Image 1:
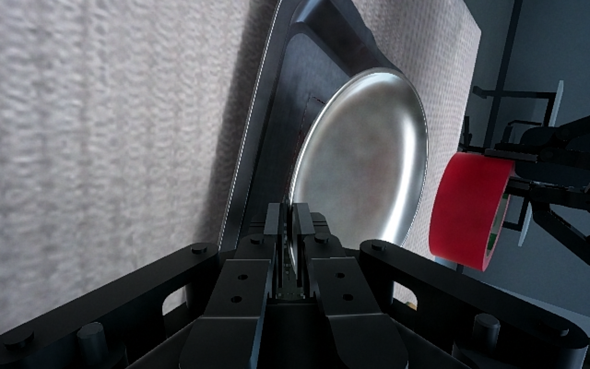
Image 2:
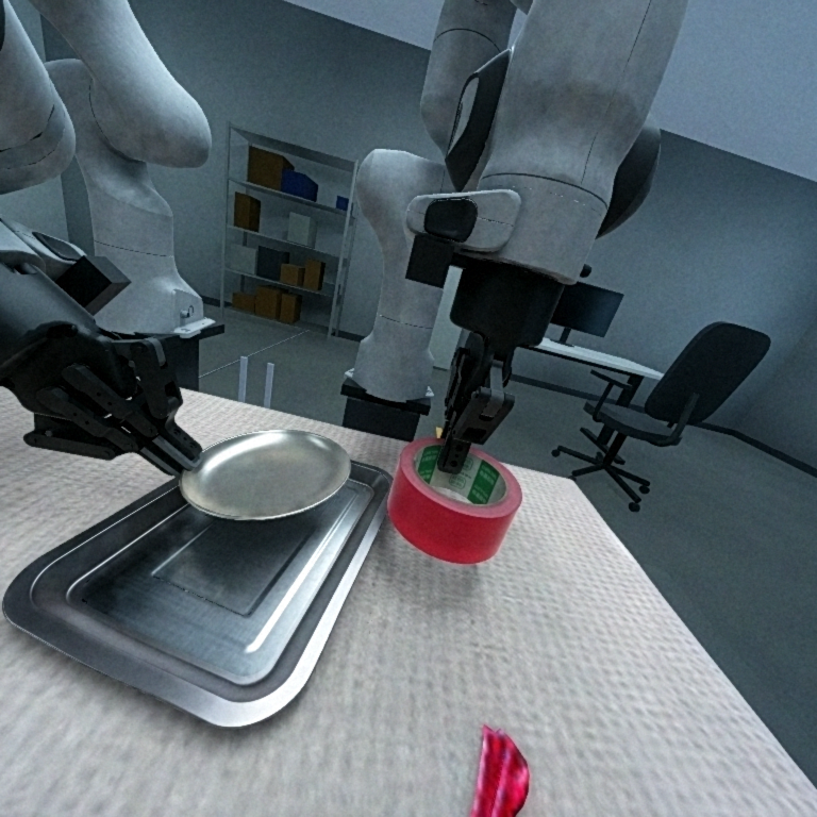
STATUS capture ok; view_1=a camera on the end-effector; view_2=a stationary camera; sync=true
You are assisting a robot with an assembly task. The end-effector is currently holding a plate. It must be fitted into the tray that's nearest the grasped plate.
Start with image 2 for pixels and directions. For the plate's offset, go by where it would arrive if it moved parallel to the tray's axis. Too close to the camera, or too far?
Too far.
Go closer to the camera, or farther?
Closer.
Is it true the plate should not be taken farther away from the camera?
Yes
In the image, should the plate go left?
Yes
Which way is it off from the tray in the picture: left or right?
Right
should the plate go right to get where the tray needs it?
no
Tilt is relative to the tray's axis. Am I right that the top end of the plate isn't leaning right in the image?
Yes
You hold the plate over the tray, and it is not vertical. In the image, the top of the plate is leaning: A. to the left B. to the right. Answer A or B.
A
